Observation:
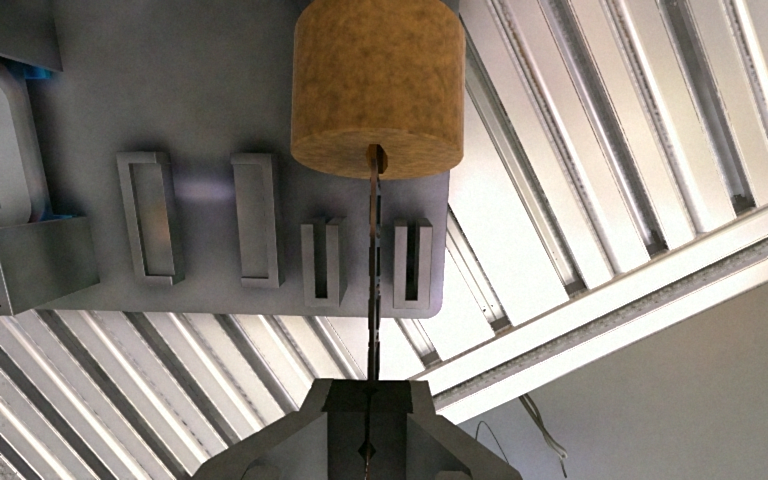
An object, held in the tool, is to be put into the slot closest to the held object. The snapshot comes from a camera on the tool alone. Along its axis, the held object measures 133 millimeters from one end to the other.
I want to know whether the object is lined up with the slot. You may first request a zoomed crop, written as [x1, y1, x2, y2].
[200, 30, 550, 380]
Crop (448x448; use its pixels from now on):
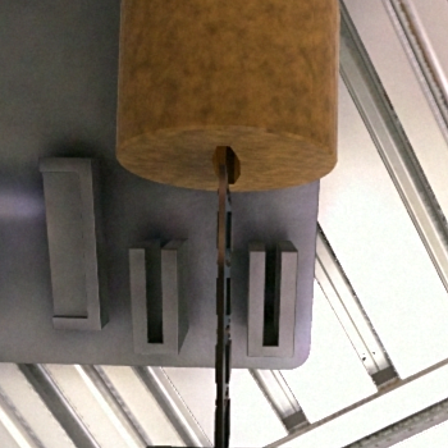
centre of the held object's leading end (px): (226, 183)
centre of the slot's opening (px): (227, 168)
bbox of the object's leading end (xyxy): [219, 164, 231, 197]
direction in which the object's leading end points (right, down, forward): [0.01, -1.00, 0.05]
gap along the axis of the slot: 4.5 mm
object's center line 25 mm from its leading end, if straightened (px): (223, 287)
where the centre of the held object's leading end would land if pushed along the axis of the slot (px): (226, 165)
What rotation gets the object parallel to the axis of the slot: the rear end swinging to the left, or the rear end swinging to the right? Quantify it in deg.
1° left
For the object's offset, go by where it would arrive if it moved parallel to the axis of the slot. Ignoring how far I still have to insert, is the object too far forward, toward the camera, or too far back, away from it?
It's too far forward.
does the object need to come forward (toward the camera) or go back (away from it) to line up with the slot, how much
back, 2.7 mm
